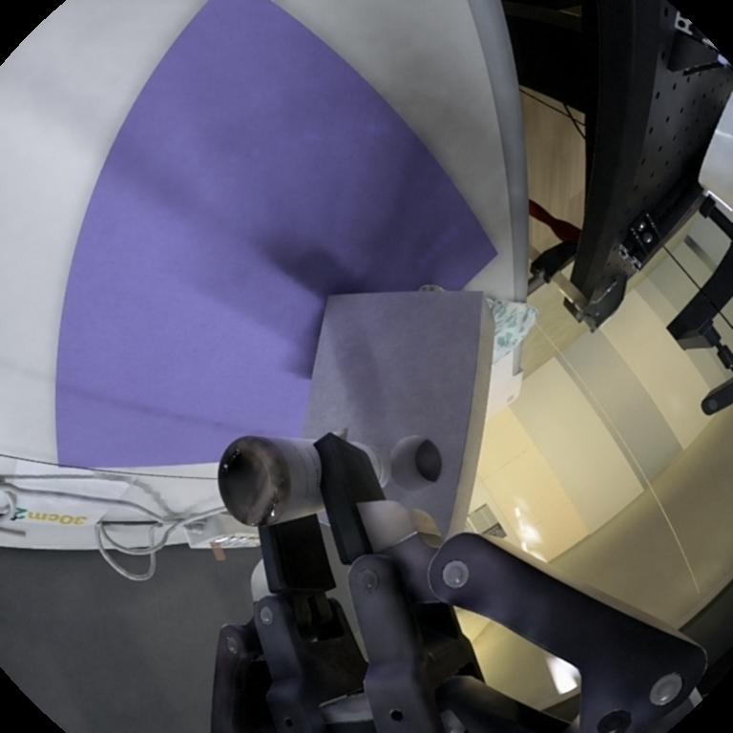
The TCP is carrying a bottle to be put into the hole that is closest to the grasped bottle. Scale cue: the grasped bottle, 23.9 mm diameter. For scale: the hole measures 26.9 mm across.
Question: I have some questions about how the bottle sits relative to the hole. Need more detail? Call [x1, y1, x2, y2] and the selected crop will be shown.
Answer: [170, 340, 460, 630]
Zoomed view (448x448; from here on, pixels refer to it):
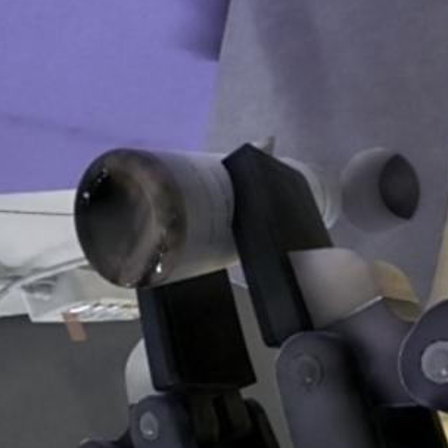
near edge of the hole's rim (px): (419, 183)
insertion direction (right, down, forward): [0.49, 0.21, 0.85]
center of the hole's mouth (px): (377, 191)
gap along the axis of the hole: 15 mm
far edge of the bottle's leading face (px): (277, 203)
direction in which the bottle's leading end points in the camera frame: [0.41, 0.23, 0.88]
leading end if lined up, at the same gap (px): (358, 194)
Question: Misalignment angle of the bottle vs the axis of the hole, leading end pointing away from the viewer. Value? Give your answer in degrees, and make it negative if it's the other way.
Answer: 5
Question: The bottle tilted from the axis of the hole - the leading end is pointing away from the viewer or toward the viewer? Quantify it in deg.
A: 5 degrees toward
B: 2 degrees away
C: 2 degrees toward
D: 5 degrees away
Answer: D
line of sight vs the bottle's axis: 24 degrees
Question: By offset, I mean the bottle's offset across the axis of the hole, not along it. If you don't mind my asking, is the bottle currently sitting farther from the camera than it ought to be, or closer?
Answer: farther
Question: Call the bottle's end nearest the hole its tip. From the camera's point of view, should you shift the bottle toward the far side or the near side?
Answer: The near side
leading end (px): (309, 198)
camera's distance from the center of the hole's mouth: 15.7 cm
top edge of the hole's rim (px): (370, 148)
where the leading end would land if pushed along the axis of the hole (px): (332, 195)
